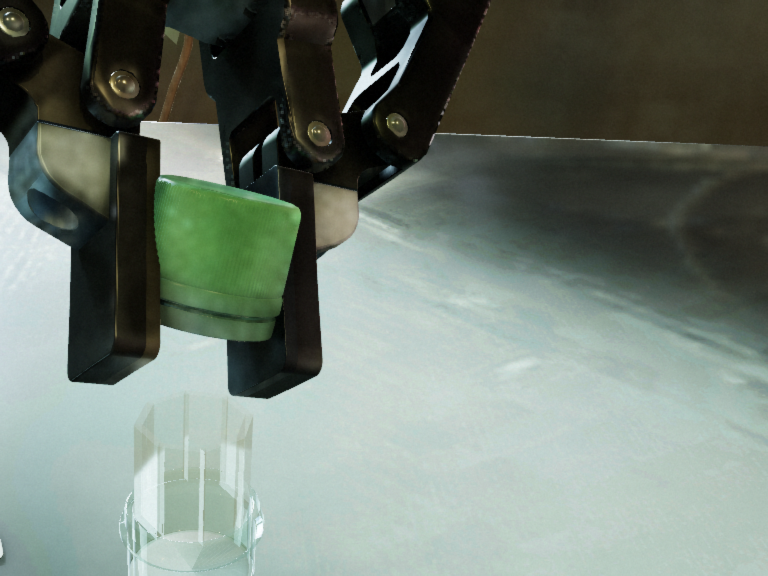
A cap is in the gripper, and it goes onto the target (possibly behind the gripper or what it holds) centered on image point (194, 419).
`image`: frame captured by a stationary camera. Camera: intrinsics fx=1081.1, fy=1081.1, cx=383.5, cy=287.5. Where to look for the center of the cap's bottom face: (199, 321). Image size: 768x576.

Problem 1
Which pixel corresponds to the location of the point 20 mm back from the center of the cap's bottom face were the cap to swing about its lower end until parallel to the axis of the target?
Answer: (201, 211)
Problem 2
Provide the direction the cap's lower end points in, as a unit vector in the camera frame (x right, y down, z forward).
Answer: [-0.24, 0.96, 0.11]
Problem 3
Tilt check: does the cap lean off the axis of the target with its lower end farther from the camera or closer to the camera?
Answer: Closer
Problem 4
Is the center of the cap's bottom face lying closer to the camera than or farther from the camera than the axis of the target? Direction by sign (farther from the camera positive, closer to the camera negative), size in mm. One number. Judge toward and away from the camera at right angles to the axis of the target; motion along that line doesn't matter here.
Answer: 3.1
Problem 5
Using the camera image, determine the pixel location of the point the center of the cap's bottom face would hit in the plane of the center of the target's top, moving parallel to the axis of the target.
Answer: (198, 410)
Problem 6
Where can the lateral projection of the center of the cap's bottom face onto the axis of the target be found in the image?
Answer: (196, 329)
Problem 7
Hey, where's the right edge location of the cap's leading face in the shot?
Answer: (271, 336)
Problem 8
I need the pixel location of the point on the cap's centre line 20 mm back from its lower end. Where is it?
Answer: (226, 206)
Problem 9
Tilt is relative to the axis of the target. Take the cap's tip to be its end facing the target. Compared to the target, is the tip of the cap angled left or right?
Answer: Left.
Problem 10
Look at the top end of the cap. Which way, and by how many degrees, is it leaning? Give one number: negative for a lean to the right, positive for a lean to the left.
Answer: -12°
